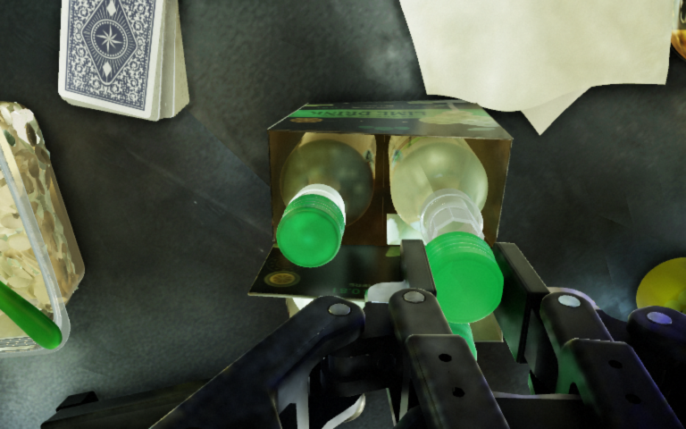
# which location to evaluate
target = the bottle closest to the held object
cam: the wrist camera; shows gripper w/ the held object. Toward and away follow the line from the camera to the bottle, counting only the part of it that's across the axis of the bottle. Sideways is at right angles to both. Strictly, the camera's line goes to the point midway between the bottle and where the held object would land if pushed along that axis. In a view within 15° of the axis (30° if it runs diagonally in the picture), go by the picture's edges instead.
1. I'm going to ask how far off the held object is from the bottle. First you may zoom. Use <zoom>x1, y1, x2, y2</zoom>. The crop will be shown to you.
<zoom>350, 170, 500, 320</zoom>
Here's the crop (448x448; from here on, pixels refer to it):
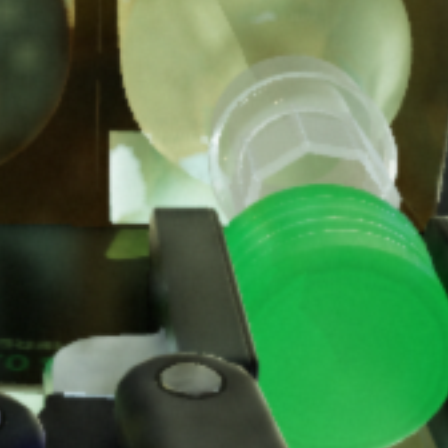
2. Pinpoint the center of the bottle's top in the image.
[319, 215]
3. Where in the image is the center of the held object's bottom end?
[312, 280]
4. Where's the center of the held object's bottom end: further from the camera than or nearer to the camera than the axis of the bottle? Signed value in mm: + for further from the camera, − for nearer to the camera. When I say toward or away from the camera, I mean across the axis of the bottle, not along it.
-2.5
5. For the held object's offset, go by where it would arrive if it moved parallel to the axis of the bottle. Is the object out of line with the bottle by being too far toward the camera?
Yes
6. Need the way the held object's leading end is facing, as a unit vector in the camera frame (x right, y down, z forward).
[0.05, -0.37, 0.93]
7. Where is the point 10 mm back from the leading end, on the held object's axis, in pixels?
[327, 323]
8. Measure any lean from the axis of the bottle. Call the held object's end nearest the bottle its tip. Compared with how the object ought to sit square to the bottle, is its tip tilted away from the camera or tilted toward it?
Toward it
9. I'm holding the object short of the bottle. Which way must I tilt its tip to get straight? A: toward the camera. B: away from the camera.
B
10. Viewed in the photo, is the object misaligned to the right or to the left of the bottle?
Left
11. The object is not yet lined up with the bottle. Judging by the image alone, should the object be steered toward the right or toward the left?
Toward the right
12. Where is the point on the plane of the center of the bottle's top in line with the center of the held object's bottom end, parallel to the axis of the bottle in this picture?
[289, 205]
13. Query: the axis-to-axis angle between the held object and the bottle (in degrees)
2°
